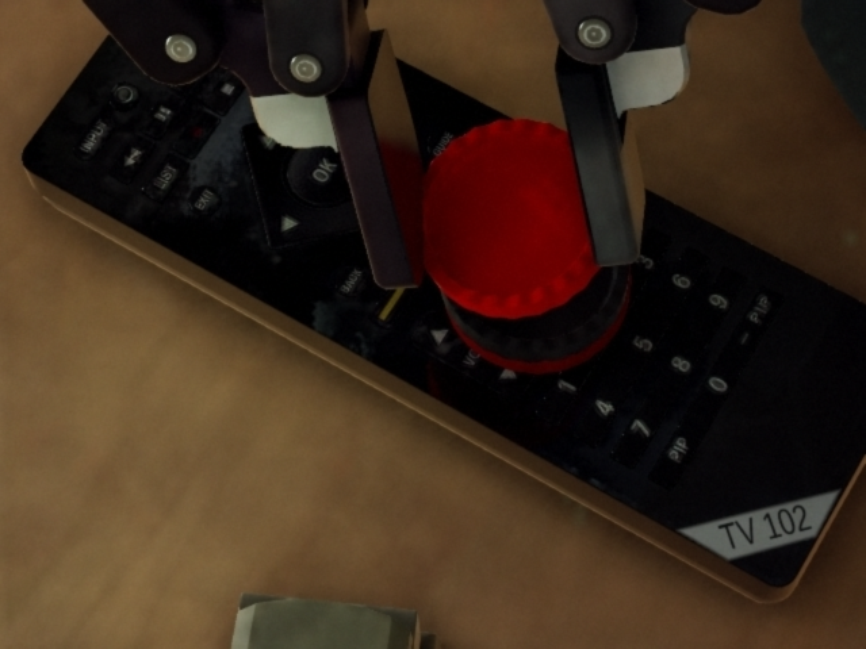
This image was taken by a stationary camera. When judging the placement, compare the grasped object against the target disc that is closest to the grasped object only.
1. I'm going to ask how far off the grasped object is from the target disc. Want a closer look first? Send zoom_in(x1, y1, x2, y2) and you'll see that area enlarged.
zoom_in(270, 70, 680, 480)
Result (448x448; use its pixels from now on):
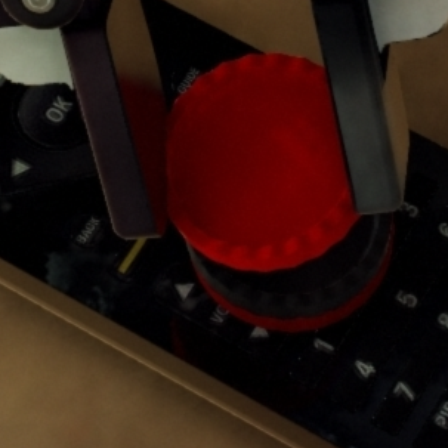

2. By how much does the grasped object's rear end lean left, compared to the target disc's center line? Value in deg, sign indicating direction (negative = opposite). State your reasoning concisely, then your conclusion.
Leading end at (269, 169)
10 mm back along its center line: (255, 146)
If it were straight, that would be at (270, 140)
The difference has a component of 14.6 px left
At about 6.79 px/mm, that's 14.6 / 6.79 = 2.2 mm
Its rear end leans asin(2.2 / 10) = 13° that way, so its leading end points right
=> +13

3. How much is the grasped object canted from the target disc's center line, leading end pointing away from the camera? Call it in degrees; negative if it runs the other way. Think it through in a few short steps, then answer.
Leading end at (269, 169)
10 mm back along its center line: (255, 146)
If it were straight, that would be at (270, 140)
The difference has a component of 5.1 px closer to the camera
At about 6.15 px/mm, that's 5.1 / 6.15 = 0.8 mm
Its rear end leans asin(0.8 / 10) = 5° that way, so its leading end points farther from the camera
=> +5

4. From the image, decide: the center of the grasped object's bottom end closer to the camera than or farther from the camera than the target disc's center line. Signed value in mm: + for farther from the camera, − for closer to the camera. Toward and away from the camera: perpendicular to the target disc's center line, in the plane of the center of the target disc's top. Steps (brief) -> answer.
Leading end at (269, 169), target disc at (287, 209)
Gap along the axis ≈ 17.5 mm
Pushed straight on, it lands at (268, 215)
Its miss has a component of 6.5 px closer to the camera
Scale that way ≈ 5.82 px/mm
Offset = 6.5 / 5.82 = 1.1 mm
=> -1.1

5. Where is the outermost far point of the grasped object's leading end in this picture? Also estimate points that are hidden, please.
(271, 67)

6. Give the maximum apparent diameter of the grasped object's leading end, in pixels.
219 px

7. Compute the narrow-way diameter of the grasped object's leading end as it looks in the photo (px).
199 px

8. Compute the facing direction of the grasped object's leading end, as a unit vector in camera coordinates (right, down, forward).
[0.24, 0.30, 0.92]
